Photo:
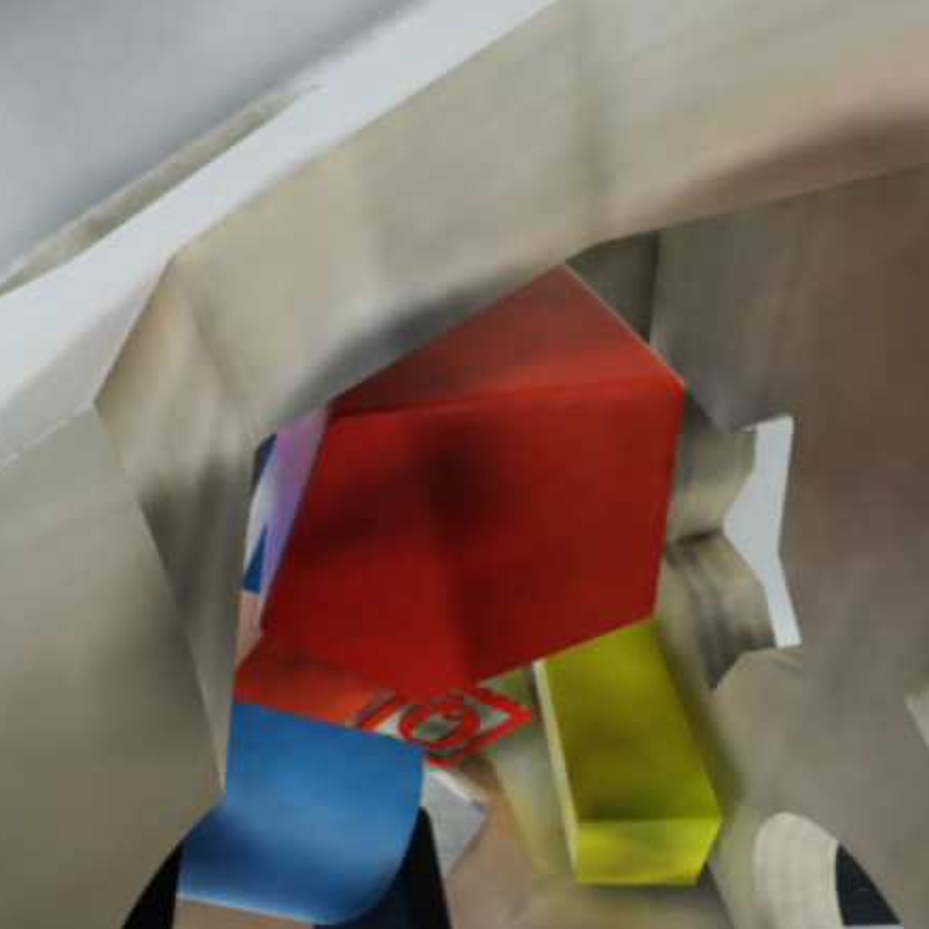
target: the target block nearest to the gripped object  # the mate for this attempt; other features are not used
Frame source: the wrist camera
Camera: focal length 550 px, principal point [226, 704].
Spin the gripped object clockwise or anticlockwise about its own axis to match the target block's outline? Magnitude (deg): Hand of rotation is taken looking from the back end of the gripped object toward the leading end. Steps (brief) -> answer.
Across its leading end, its midline runs from [163, 765] to [355, 808]
Matched to the target block, that would run from [168, 756] to [345, 815]
So it's rolled about 12° anticlockwise
So: Clockwise, 12°
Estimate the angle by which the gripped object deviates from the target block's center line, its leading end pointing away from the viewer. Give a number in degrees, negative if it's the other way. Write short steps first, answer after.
If it were straight, the gripped object would be seen about 60° from end-on
It's seen about 64° from end-on
Its back end leans 64 - 60 = 4° away from the viewer, so its leading end points toward the viewer
So: -4
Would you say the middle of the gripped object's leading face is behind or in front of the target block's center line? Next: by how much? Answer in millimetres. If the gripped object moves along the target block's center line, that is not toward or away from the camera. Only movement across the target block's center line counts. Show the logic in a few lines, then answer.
Leading end at [261, 787], target block at [266, 725]
Gap along the axis ≈ 36.0 mm
Pushed straight on, it lands at [275, 624]
Its miss has a component of 100.0 px toward the viewer
Scale that way ≈ 3.03 px/mm
Offset = 100.0 / 3.03 = 33.0 mm
So: In front, 33.0 mm
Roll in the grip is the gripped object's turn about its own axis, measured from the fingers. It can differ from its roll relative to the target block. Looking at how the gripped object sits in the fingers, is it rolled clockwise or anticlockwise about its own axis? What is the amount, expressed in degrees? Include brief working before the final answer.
Across its leading end, its midline runs from [163, 765] to [355, 808]
Square in the fingers, that would run from [167, 757] to [347, 814]
So it's rolled about 11° anticlockwise
So: Anticlockwise, 11°
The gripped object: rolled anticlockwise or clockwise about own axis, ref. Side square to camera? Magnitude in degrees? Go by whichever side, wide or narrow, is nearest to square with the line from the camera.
Clockwise, 13°
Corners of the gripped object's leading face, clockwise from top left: [186, 687], [425, 744], [309, 850], [149, 816]
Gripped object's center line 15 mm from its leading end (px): [251, 886]
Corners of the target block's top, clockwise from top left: [274, 618], [403, 675], [261, 796], [163, 762]
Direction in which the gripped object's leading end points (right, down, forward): [0.13, -0.82, 0.56]
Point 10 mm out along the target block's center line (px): [263, 760]
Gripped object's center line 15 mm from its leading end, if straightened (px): [253, 883]
